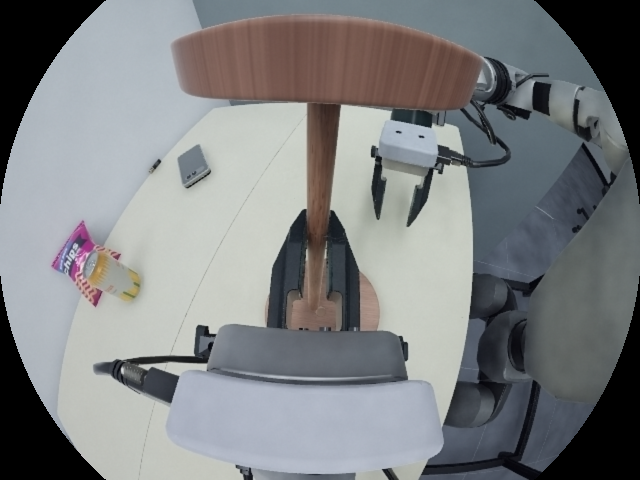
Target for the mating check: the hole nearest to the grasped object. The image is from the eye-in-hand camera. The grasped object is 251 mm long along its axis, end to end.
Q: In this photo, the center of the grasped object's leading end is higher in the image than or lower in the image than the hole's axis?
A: higher
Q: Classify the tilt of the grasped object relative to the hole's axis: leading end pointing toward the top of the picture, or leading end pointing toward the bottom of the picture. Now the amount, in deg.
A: 5 deg down
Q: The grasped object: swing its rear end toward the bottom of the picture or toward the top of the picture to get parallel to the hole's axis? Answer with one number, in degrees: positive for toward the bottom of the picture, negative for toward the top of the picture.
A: 5
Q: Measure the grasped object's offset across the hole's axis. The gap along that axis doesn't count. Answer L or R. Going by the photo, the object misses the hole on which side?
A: L
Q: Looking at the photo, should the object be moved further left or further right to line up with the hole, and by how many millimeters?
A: Further right, 6.1 mm
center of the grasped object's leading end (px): (313, 305)
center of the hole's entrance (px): (320, 311)
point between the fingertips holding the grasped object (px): (318, 211)
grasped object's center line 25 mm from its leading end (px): (314, 299)
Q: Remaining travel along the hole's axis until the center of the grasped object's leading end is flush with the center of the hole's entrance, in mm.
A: Can't tell exactly from nearly end-on: probably 0 to 21 mm. A side view would settle it.
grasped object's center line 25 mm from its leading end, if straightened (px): (310, 301)
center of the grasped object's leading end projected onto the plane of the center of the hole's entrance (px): (315, 308)
